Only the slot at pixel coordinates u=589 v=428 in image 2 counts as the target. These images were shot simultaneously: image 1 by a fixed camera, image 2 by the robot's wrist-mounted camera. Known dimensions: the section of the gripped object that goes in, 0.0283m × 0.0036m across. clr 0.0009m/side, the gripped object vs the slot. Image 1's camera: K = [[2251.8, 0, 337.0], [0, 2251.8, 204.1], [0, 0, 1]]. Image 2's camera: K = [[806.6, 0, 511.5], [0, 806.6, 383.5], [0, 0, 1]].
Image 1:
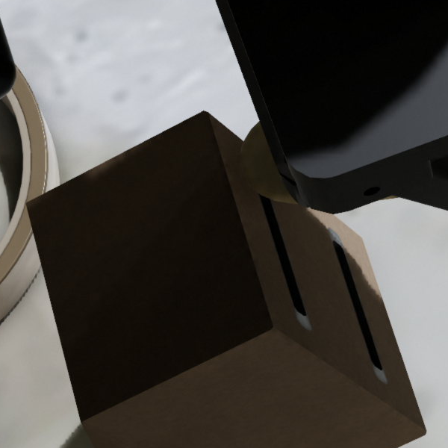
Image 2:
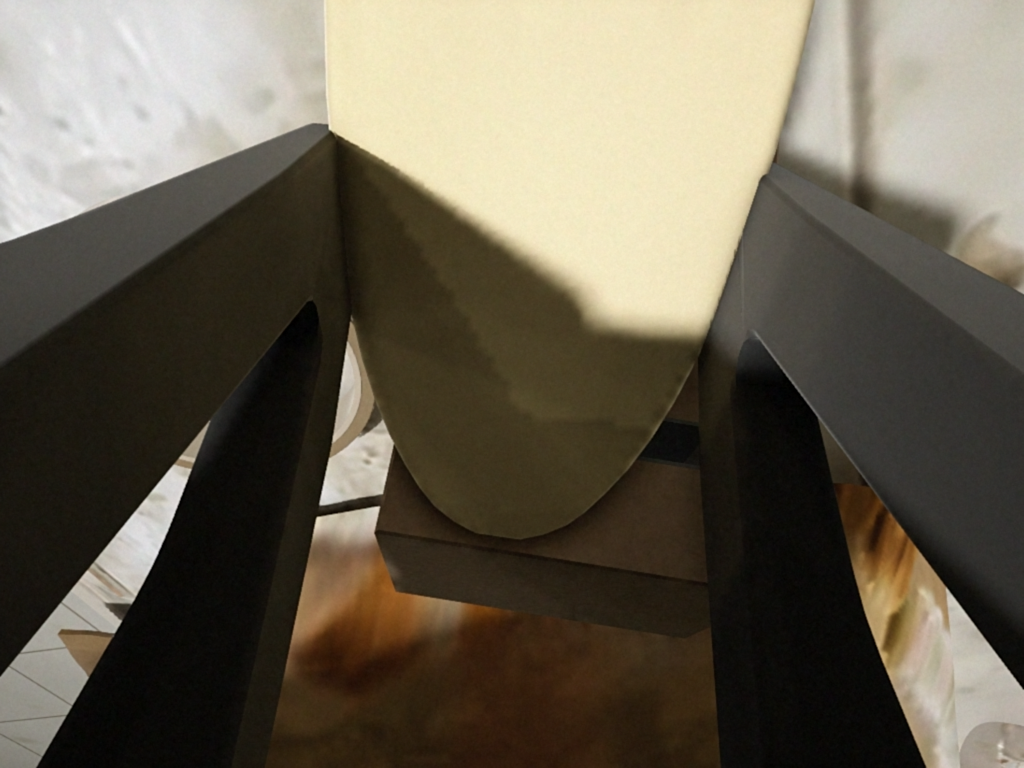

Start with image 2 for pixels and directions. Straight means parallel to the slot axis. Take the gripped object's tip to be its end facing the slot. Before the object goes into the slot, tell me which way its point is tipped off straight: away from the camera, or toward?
Toward
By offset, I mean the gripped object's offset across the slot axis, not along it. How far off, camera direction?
17 mm too close to the camera.
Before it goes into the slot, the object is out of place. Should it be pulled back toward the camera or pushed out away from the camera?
Pushed out
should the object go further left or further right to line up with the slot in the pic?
further right
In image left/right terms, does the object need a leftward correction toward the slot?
No
